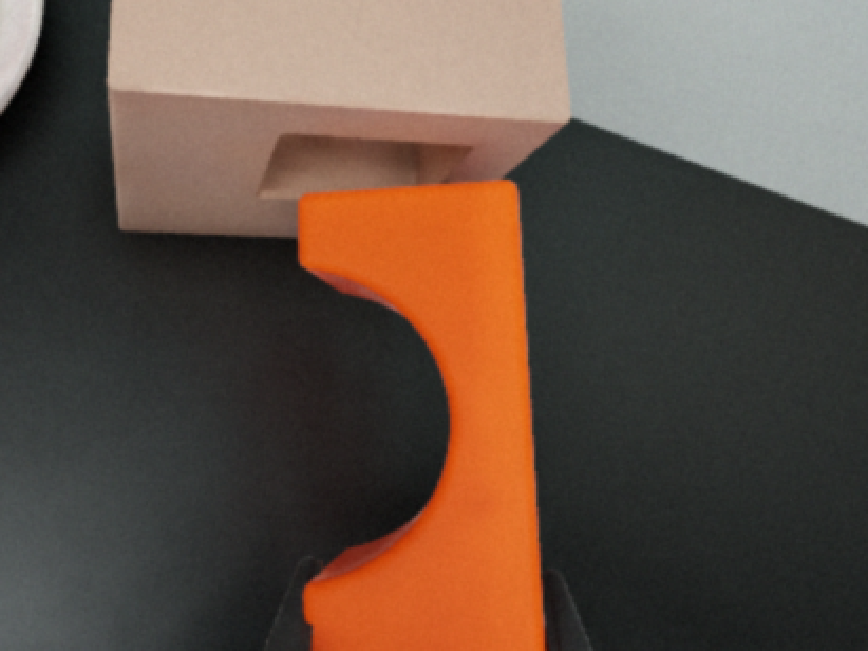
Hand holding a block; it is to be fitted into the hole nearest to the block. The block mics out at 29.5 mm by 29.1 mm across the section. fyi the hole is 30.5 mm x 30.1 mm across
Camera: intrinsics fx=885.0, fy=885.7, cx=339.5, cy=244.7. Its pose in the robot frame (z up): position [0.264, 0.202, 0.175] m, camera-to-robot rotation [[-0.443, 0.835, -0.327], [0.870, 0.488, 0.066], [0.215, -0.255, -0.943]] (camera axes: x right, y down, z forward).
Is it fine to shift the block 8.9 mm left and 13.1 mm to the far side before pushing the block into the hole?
Not yet. Swing the block's back end 5 degrees to the near side, pivoting on its leading end. Turn it 23 degrees clockwise, as seen from its back end. Then make that move, and slide it straight in.

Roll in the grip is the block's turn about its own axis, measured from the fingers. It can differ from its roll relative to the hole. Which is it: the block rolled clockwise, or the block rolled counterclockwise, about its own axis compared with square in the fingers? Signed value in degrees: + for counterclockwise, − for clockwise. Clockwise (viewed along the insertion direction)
6

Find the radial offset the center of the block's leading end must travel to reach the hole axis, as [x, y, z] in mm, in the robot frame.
[2.3, -4.4, -15.0]

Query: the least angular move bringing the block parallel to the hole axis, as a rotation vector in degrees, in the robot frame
[2, -4, -1]

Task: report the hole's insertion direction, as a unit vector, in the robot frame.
[-0.88, -0.47, 0.00]

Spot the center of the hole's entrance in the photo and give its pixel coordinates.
x=357, y=173

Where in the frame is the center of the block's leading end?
x=415, y=208

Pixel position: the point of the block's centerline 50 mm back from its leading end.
x=428, y=565

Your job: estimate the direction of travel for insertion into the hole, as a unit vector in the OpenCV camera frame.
[-0.02, -0.97, 0.26]

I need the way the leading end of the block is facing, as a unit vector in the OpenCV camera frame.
[-0.02, -0.98, 0.18]

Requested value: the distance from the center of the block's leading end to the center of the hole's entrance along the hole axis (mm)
10.3 mm

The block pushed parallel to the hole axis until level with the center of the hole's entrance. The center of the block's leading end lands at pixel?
x=412, y=142
